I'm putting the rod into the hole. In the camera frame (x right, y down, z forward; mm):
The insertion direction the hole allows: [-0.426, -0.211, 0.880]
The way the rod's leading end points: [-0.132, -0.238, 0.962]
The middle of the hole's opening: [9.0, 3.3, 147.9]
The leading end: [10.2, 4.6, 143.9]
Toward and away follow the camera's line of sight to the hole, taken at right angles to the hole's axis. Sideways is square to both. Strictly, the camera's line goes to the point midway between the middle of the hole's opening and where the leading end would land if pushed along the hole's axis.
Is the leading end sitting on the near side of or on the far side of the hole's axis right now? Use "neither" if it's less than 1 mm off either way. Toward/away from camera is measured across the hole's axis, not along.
neither

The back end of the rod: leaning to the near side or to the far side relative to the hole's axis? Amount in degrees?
Near side, 15 degrees

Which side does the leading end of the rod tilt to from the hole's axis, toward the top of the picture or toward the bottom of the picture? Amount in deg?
Up, 9 degrees

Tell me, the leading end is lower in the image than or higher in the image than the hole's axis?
Lower
